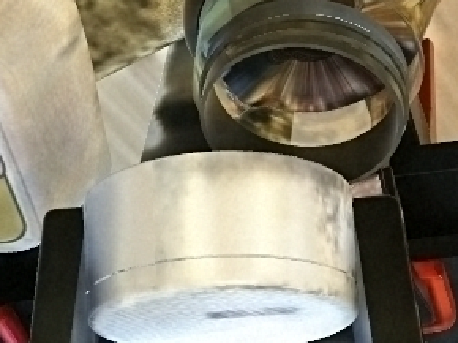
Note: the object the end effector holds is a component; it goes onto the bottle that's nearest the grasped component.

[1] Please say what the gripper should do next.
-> Swing the component's rear end 11° left and 22° toward the camera, pivoting on its leading end. Move the component 11.2 mm right. Then push it straight on.

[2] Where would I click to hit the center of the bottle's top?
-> (299,122)

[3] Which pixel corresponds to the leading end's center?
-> (216,202)

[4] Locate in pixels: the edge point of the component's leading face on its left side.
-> (83,207)

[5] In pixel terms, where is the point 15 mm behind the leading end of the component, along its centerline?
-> (220,297)

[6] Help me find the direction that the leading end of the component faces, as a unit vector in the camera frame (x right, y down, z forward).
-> [-0.01, -0.93, 0.37]

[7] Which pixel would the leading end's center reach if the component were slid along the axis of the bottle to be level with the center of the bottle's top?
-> (230,118)

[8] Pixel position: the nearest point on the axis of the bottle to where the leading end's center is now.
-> (290,208)
